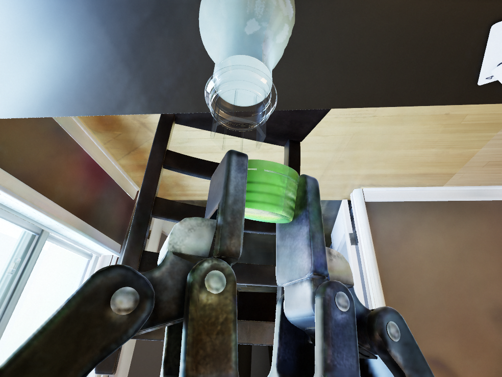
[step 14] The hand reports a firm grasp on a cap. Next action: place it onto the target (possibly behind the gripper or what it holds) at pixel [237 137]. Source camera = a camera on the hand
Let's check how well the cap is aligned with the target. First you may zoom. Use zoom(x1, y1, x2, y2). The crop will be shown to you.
zoom(190, 80, 360, 250)
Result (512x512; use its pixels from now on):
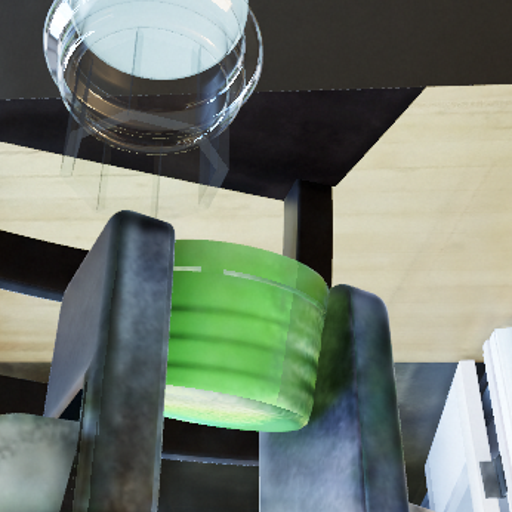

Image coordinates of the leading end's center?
(227, 276)

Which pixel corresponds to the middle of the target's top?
(143, 173)

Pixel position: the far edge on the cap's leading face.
(224, 304)

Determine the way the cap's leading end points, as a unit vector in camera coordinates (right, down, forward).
[0.17, -0.96, 0.24]

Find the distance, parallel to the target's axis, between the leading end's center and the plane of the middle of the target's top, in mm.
8 mm

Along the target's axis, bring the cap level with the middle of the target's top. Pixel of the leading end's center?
(228, 228)

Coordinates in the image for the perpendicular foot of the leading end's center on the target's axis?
(138, 224)

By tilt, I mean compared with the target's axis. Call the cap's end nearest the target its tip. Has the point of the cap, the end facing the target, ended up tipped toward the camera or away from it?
Toward the camera

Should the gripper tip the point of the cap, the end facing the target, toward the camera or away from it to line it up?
Away from it

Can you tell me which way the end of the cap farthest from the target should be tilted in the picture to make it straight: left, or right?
Right

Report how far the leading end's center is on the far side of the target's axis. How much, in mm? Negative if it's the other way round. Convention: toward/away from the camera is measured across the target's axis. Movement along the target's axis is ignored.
10

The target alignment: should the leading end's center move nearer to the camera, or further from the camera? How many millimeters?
10 mm nearer
